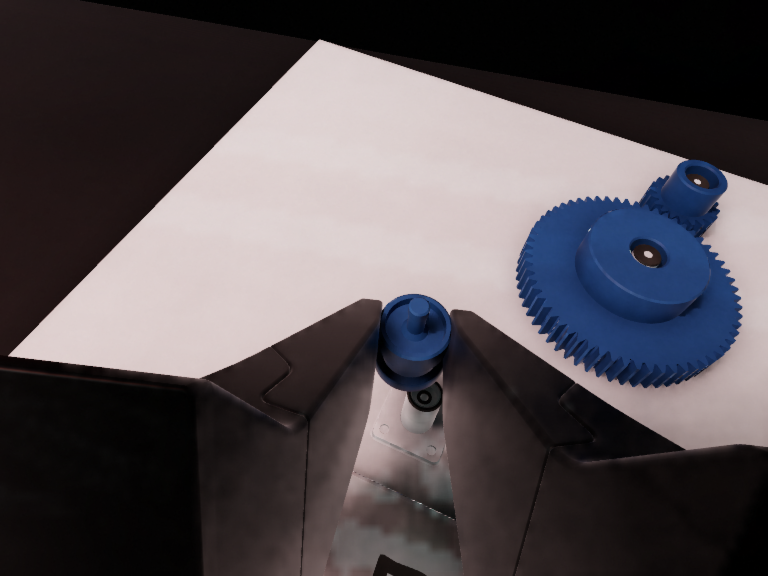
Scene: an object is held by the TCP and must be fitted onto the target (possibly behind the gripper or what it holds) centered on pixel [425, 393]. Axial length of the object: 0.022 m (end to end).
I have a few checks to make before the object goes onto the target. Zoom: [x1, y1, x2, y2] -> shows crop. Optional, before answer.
[300, 250, 500, 450]
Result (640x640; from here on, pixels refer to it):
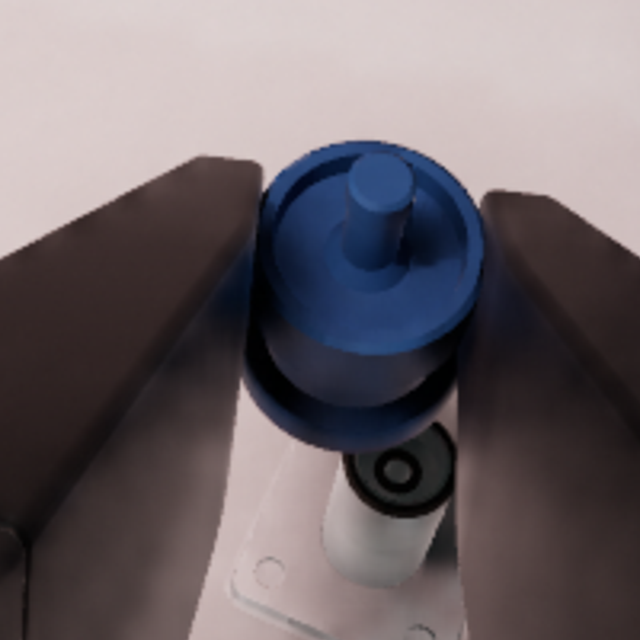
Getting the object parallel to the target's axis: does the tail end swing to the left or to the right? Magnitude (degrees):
1° right
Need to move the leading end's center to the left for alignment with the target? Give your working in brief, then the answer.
Leading end at (348, 346), target at (402, 458)
Gap along the axis ≈ 15.3 mm
Pushed straight on, it lands at (323, 443)
Its miss has a component of 80.4 px to the left
Scale that way ≈ 14.24 px/mm
Offset = 80.4 / 14.24 = 5.6 mm
Answer: No
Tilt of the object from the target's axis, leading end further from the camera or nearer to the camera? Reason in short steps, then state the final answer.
If it were straight, the object would be seen about 28° from end-on
It's seen about 24° from end-on
Its tail end leans 28 - 24 = 4° nearer to the camera, so its leading end points further from the camera
Answer: Further
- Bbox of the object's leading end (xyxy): [233, 243, 462, 456]
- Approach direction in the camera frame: [-0.08, 0.56, 0.82]
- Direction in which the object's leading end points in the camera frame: [-0.04, 0.51, 0.86]
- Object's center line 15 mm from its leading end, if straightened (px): (379, 224)
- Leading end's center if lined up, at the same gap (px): (437, 362)
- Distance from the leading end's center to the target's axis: 5.7 mm
